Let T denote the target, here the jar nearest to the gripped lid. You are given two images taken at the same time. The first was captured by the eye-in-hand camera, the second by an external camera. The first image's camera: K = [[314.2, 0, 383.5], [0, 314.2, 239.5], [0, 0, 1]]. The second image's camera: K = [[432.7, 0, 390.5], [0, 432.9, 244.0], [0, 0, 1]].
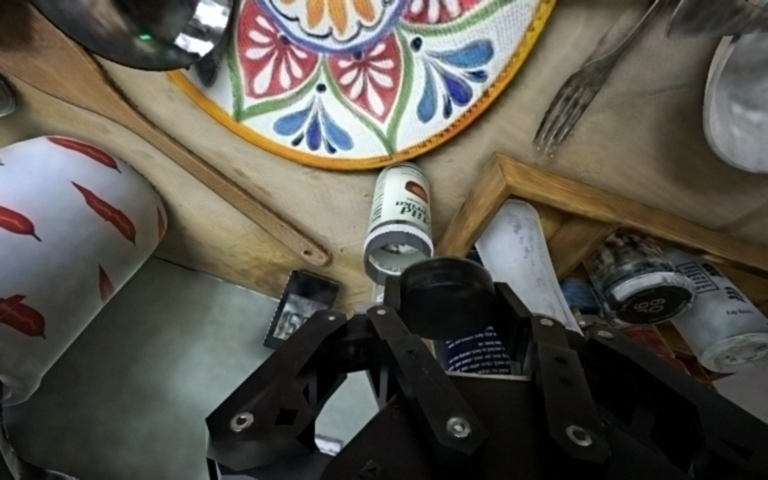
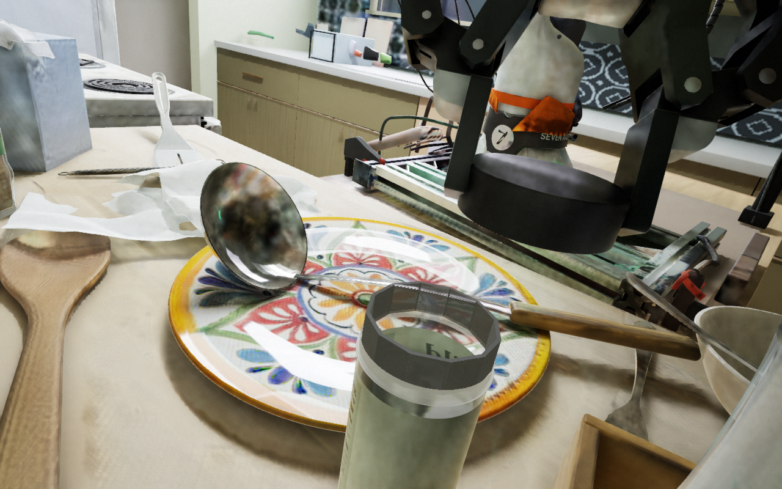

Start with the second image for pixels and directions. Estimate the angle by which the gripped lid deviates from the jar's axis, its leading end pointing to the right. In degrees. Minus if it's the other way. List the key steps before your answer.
Leading end at [532, 219]
10 mm back along its center line: [541, 191]
If it were straight, that would be at [541, 191]
The difference has a component of 0.5 px to the right
At about 3.19 px/mm, that's 0.5 / 3.19 = 0.2 mm
Its rear end leans asin(0.2 / 10) = 1° that way, so its leading end points to the left
So: -1
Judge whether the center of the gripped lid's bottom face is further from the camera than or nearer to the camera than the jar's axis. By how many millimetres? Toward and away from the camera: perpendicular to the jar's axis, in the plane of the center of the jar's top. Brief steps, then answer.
The second image: leading end at [532, 219], jar at [433, 316]
The first image: leading end at [443, 289], jar at [397, 267]
Let g be the gap along the axis, d the offset away from the second image's camera, and s the offset to the right in the second image
s ≈ 22.7 mm
In the second image it looks 39.3 mm out along the axis: 0.84 g + 0.53 d - 0.05 s = 39.3
In the first image it looks 10.3 mm out along the axis: 0.73 g - 0.68 d + 0.07 s = 10.3
Solving: g = 33.5 mm, d = 23.2 mm
So: 23.2 mm further
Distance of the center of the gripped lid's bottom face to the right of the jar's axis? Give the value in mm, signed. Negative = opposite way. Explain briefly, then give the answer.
Leading end at [532, 219], jar at [433, 316]
Gap along the axis ≈ 33.4 mm
Pushed straight on, it lands at [506, 303]
Its miss has a component of 66.5 px to the right
Scale that way ≈ 2.92 px/mm
Offset = 66.5 / 2.92 = 22.8 mm
So: 22.8
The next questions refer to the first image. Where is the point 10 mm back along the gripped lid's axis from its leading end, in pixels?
[444, 304]
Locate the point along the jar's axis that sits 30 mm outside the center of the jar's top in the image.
[395, 304]
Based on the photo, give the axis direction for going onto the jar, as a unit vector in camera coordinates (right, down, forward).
[0.07, -0.66, 0.74]
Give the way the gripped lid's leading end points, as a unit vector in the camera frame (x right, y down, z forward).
[0.06, -0.66, 0.75]
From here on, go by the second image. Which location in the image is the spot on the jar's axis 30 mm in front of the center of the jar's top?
[452, 234]
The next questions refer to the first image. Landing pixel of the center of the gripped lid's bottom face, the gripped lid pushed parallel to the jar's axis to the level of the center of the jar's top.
[439, 246]
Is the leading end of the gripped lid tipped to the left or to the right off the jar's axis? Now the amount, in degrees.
1° left
